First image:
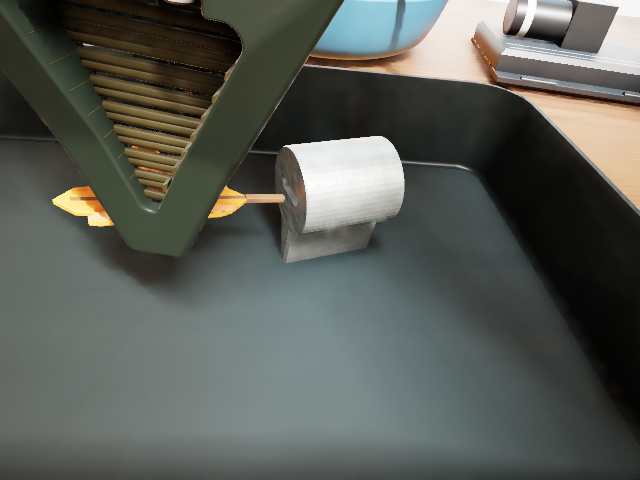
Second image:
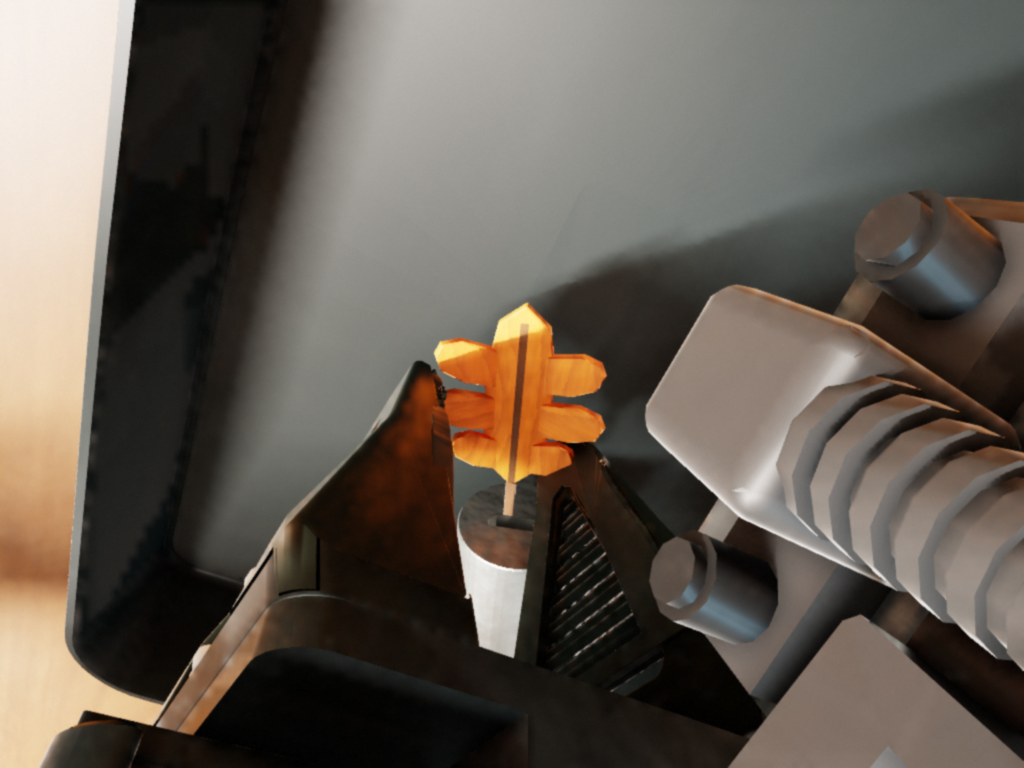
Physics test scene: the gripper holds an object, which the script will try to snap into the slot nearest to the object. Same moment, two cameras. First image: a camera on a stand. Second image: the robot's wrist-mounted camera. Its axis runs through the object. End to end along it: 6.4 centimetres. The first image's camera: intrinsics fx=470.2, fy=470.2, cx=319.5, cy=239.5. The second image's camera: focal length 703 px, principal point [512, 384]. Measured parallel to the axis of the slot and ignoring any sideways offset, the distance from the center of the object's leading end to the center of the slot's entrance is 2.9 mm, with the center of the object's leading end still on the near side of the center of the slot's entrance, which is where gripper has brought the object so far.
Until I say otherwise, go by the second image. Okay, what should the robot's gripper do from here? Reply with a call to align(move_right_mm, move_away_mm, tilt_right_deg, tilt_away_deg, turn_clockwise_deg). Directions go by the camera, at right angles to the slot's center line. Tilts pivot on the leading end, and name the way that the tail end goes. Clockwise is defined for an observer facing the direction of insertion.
align(2.4, -0.3, 1, 9, 0)
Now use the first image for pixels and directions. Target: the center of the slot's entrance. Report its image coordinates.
[289, 191]
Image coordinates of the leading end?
[283, 198]
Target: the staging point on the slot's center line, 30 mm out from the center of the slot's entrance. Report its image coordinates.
[196, 204]
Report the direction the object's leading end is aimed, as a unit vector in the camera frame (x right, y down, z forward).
[0.88, -0.05, 0.48]
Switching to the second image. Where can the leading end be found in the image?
[508, 512]
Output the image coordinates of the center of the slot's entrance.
[517, 523]
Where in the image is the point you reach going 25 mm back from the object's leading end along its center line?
[514, 446]
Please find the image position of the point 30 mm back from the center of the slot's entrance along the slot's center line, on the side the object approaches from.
[528, 429]
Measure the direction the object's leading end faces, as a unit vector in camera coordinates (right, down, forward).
[-0.06, 0.72, 0.69]
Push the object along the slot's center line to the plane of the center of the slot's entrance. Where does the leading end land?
[507, 521]
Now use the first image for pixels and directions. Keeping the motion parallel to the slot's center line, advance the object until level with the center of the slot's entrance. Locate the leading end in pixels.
[292, 196]
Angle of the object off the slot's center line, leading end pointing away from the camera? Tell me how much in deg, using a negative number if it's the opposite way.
6
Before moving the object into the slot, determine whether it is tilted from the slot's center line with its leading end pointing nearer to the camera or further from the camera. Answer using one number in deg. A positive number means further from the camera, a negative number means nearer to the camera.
6
